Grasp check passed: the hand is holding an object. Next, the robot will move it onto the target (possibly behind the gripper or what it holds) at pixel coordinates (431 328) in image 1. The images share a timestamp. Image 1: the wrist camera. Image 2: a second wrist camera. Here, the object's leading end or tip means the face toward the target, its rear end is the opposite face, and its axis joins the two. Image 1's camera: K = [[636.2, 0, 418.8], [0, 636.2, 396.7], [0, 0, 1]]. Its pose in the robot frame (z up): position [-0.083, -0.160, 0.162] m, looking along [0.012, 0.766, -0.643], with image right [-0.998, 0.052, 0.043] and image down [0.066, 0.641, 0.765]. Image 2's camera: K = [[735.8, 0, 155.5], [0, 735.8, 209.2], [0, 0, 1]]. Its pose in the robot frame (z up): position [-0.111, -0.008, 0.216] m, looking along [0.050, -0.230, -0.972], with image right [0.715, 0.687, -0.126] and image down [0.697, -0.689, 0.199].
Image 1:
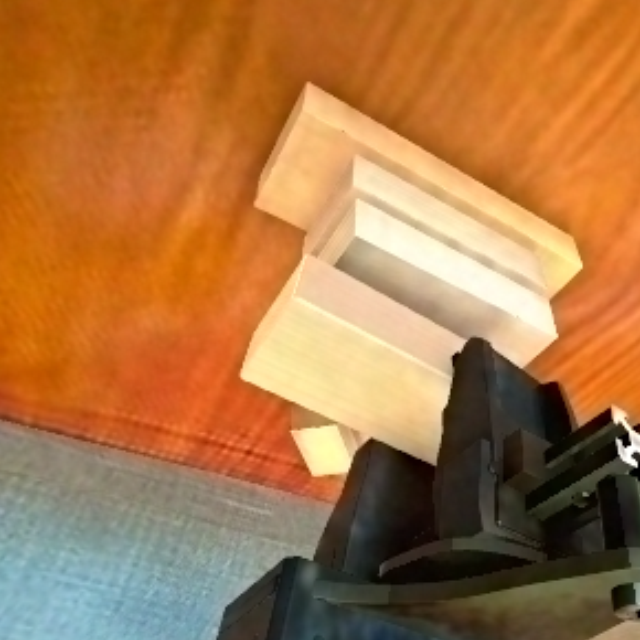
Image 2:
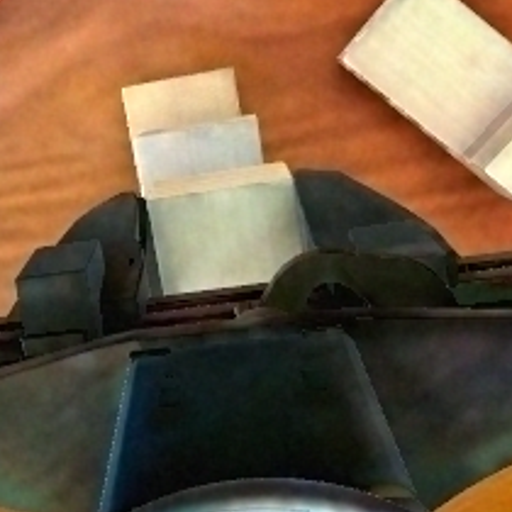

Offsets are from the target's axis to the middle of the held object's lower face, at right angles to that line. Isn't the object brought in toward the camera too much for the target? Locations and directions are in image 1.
Yes
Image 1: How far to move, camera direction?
1.5 mm away from the camera.
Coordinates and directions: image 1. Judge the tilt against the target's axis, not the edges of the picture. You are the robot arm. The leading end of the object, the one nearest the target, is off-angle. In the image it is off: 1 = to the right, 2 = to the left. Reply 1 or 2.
1
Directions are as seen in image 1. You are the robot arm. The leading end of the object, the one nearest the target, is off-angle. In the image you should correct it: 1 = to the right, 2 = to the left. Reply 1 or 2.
2
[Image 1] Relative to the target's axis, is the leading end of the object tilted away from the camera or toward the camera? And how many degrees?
Away, 1.3 degrees
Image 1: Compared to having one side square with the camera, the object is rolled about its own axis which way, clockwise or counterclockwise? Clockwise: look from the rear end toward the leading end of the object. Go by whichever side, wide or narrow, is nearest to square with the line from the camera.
Clockwise
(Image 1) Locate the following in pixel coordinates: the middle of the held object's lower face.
(393, 354)
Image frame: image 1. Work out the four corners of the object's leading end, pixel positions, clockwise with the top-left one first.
(307, 250), (530, 373), (457, 432), (252, 333)
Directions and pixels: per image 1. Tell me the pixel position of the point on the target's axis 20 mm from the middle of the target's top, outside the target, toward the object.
(436, 387)
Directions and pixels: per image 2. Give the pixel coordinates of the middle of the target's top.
(214, 252)
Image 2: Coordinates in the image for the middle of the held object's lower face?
(237, 298)
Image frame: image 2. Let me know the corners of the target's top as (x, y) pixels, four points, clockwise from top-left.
(132, 136), (258, 116), (293, 365), (173, 377)
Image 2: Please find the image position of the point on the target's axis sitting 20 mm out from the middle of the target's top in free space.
(209, 276)
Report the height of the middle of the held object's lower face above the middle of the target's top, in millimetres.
9.8 mm
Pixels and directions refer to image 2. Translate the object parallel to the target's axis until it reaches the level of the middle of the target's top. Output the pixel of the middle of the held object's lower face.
(238, 286)
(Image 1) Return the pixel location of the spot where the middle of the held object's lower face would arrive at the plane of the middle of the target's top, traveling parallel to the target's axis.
(392, 326)
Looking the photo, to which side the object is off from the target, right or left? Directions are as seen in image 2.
Right
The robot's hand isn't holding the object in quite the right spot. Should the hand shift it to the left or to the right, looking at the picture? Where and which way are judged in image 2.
It should shift it to the left.
